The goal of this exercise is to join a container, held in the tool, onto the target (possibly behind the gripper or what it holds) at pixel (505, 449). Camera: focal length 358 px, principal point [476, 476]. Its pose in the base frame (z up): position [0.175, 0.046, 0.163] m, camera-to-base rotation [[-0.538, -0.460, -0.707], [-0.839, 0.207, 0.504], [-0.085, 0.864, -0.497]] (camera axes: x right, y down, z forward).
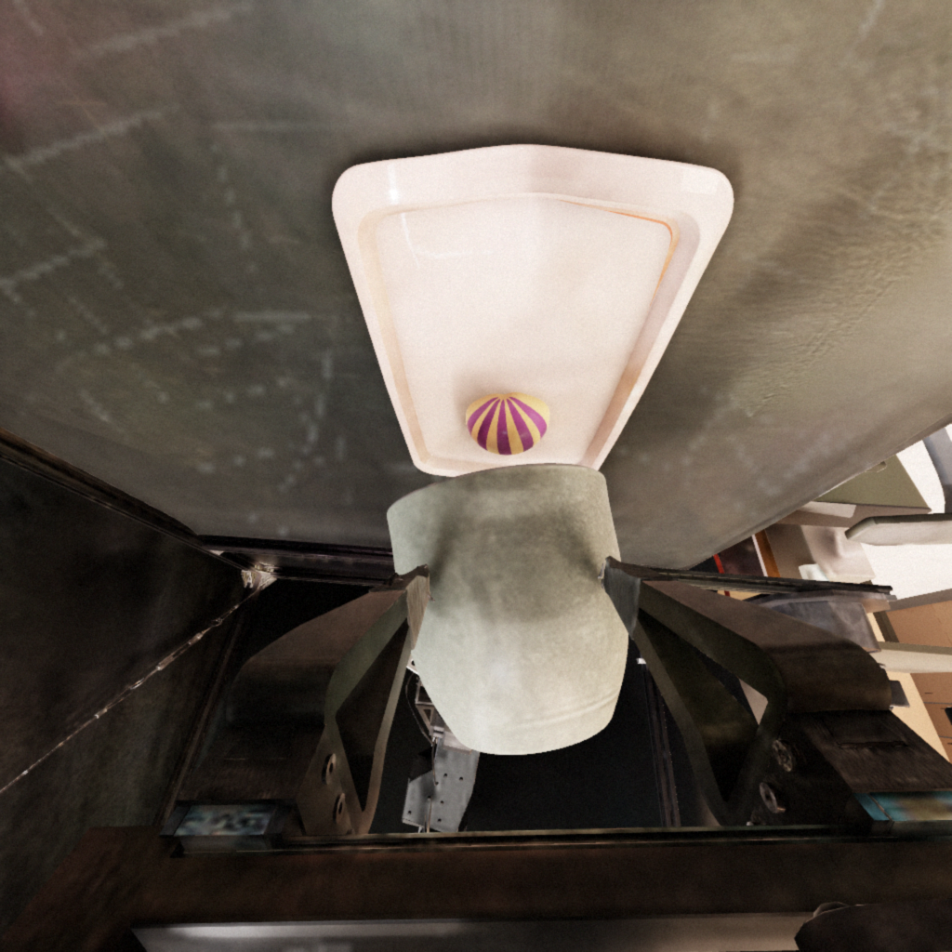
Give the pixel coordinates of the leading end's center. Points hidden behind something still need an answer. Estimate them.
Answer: [496, 501]
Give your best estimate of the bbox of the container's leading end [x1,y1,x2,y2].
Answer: [388, 461, 603, 526]
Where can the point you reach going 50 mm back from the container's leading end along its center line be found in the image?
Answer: [511, 590]
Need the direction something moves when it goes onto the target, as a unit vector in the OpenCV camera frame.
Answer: [0.09, -0.86, 0.50]
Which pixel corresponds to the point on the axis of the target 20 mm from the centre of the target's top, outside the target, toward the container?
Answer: [504, 476]
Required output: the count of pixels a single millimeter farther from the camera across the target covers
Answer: 0.9
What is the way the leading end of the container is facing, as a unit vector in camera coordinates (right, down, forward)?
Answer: [-0.14, -0.94, 0.32]
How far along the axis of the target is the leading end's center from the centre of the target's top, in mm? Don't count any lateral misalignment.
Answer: 38.7 mm
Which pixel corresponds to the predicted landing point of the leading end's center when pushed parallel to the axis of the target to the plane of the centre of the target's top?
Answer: [500, 447]
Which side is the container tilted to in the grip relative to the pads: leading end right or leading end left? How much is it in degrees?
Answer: left, 7°
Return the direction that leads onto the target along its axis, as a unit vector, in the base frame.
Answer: [0.00, 0.00, -1.00]
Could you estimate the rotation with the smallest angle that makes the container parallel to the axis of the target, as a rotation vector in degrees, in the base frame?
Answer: [-5, 16, 0]
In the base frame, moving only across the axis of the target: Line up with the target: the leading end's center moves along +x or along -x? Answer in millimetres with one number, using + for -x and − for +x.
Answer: 4.0
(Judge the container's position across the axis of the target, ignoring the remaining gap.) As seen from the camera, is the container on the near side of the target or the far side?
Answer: near
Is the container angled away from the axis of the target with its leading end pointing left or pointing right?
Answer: left
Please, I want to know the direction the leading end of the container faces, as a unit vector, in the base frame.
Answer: [0.28, 0.09, -0.96]
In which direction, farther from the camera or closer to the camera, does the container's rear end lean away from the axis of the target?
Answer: farther
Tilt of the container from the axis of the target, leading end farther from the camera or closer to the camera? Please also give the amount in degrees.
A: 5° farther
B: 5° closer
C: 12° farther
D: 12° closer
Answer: D
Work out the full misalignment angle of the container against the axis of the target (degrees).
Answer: 17°
